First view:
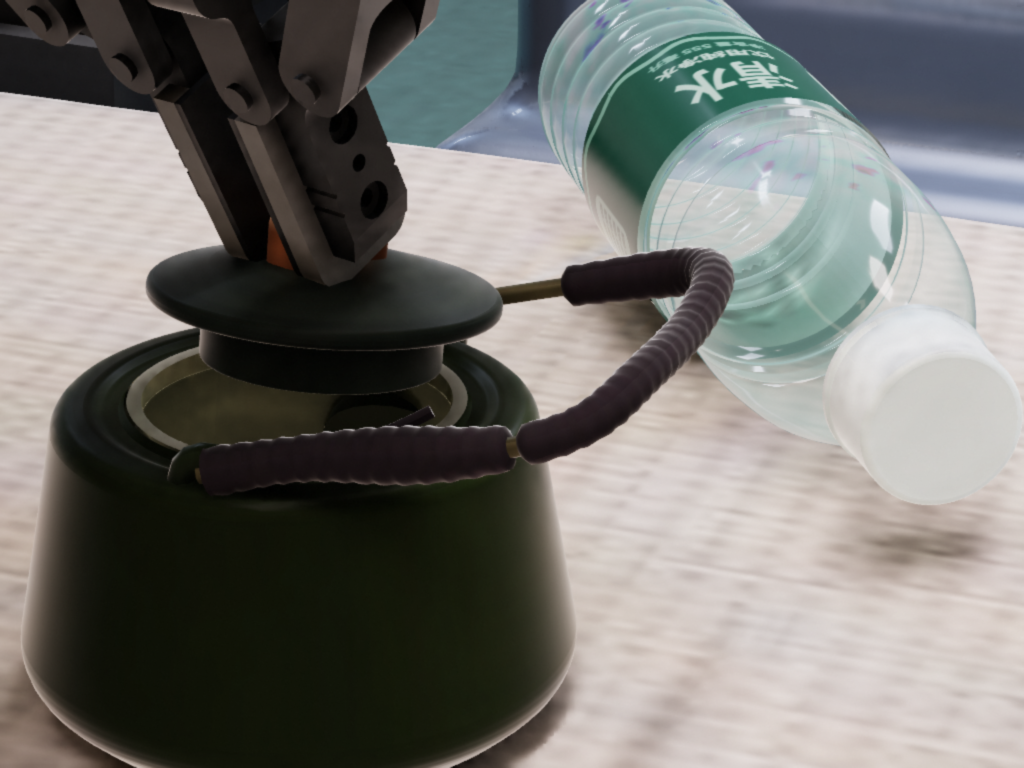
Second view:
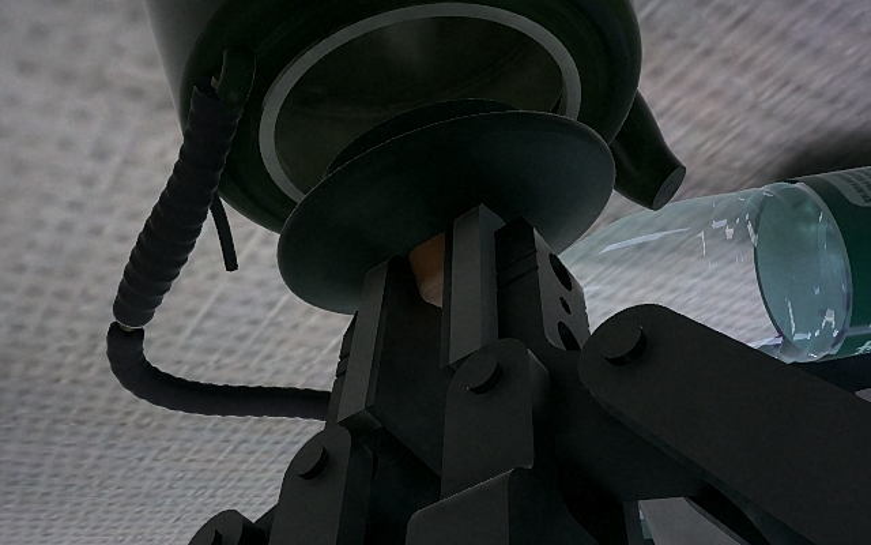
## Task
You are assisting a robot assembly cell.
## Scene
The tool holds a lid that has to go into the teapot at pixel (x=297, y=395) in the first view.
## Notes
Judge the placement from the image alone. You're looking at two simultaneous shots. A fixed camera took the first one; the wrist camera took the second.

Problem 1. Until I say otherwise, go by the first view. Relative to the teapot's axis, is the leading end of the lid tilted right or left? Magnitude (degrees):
Left, 4 degrees
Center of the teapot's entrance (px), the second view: x=423, y=132
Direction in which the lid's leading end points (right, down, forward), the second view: [-0.28, -0.86, 0.42]
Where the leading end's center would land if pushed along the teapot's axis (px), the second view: x=424, y=147
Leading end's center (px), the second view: x=430, y=173
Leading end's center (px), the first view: x=320, y=360
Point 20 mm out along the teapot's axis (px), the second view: x=444, y=220
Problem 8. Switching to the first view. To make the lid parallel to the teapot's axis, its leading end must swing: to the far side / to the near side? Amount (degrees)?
Far side, 6 degrees
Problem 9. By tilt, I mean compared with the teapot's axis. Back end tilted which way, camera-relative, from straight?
Away from the camera.
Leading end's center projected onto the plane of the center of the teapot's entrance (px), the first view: x=321, y=393
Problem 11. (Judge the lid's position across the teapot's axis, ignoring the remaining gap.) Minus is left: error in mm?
4 mm
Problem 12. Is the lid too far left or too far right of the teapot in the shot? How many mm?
Right, 4 mm
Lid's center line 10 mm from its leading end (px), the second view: x=446, y=219
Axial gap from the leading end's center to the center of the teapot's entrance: 0.6 cm
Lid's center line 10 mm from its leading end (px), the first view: x=324, y=304
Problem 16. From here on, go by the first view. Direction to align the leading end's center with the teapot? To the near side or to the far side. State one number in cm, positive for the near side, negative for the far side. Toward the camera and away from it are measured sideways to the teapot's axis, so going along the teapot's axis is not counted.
+0.1
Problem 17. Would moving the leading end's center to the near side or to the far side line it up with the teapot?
Near side
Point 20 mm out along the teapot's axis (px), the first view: x=296, y=288
